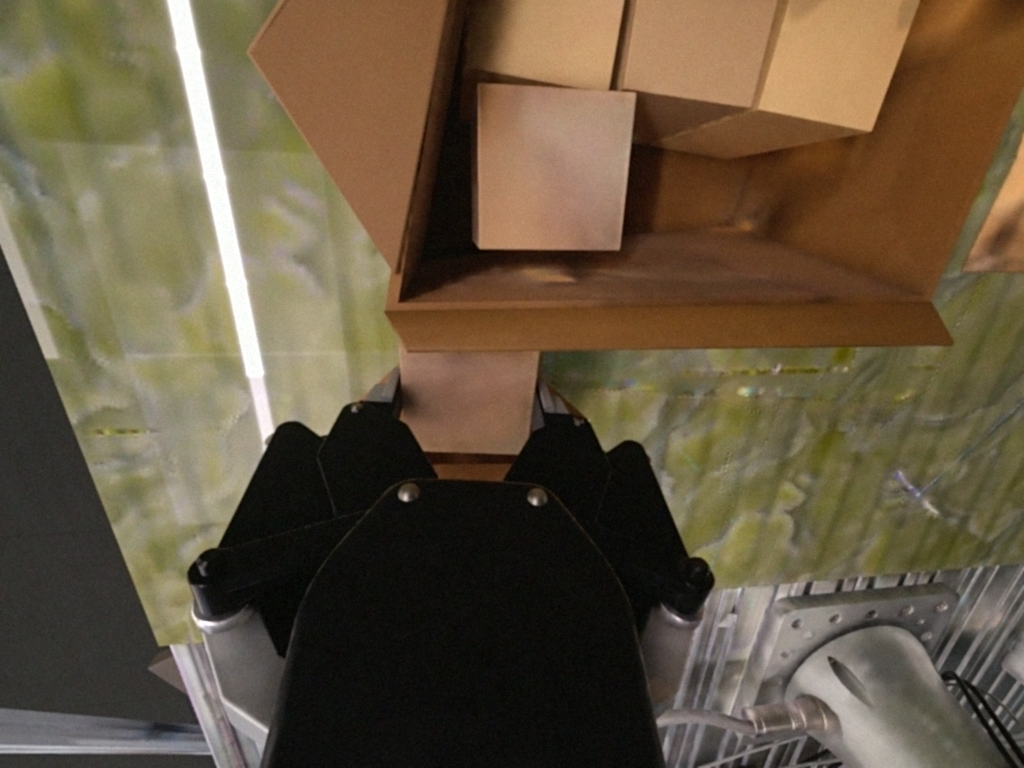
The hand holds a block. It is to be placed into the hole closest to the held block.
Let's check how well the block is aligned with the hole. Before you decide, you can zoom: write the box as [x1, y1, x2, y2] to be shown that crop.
[350, 320, 570, 540]
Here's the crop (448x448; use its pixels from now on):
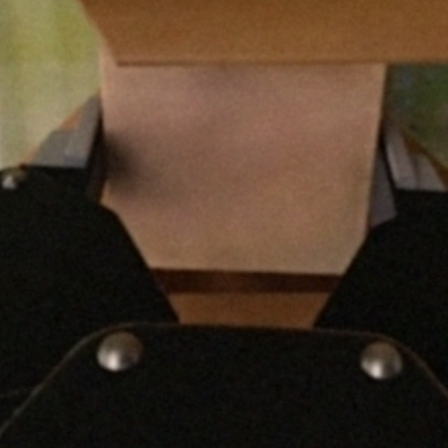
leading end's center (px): (239, 195)
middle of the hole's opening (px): (239, 206)
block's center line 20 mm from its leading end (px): (242, 131)
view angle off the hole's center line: 44°
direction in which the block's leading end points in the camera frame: [-0.10, 0.84, 0.54]
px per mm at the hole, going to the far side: 2.7
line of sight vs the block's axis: 53°
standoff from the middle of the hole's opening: 9 mm
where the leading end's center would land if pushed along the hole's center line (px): (237, 219)
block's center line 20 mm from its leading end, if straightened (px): (242, 137)
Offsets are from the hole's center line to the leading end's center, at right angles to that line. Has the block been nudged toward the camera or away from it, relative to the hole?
Toward it
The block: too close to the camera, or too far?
Too close
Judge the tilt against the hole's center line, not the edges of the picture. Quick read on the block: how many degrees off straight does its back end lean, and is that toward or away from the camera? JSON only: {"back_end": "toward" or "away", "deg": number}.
{"back_end": "away", "deg": 8}
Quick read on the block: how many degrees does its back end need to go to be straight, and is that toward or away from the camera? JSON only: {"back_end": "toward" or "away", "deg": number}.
{"back_end": "toward", "deg": 8}
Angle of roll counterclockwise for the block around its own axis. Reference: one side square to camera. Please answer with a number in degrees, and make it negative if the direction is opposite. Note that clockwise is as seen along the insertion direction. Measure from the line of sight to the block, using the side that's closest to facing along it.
+1
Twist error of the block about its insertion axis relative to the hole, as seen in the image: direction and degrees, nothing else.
clockwise 3°
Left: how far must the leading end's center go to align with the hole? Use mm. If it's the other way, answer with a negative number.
0
